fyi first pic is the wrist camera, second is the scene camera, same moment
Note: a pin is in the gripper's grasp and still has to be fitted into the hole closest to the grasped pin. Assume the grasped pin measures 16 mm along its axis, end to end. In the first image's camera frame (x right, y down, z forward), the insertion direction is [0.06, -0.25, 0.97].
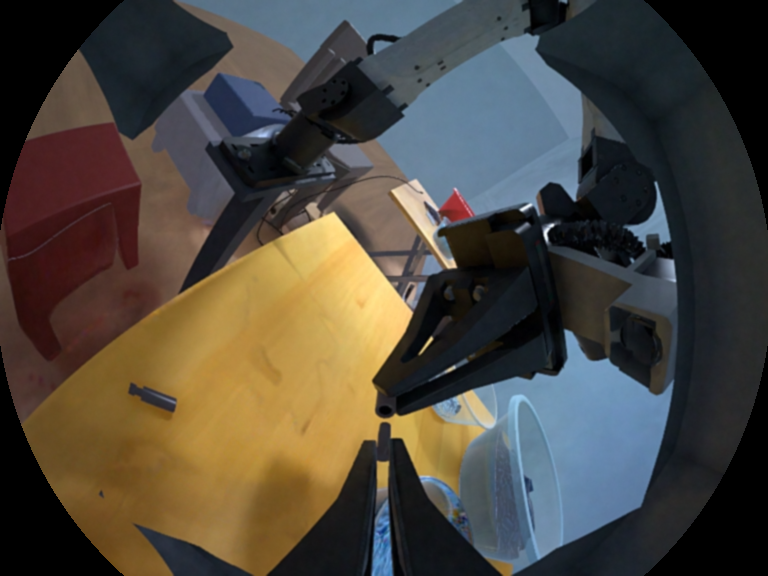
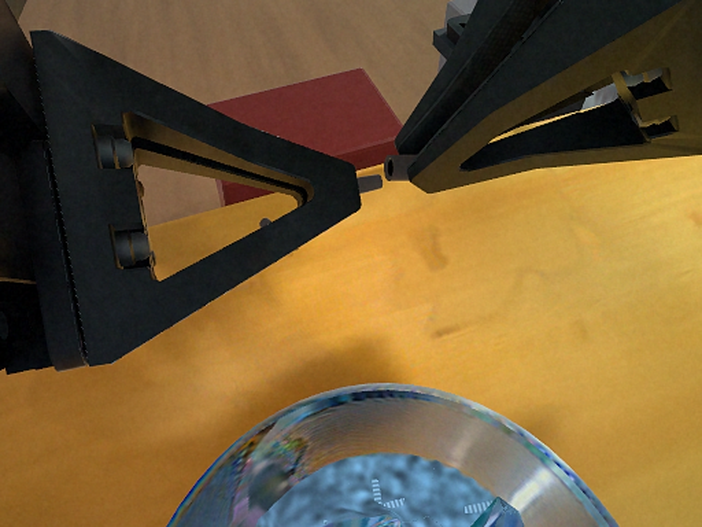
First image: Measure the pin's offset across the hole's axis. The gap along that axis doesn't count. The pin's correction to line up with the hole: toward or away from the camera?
Toward
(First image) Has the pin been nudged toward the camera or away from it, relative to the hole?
Away from it
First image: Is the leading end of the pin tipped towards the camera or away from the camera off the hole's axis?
towards
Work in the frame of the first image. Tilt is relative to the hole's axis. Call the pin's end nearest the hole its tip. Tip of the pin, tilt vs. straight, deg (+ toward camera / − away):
10°
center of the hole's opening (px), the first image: [385, 411]
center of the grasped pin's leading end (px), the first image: [385, 425]
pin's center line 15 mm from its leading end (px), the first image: [382, 455]
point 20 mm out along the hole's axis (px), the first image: [381, 446]
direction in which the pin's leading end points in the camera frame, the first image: [0.07, -0.41, 0.91]
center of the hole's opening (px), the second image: [389, 168]
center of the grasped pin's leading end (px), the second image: [379, 181]
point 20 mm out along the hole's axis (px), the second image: [329, 168]
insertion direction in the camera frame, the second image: [0.94, -0.08, 0.32]
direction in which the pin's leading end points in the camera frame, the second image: [0.92, -0.24, 0.31]
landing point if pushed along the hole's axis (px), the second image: [390, 181]
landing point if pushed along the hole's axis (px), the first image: [385, 418]
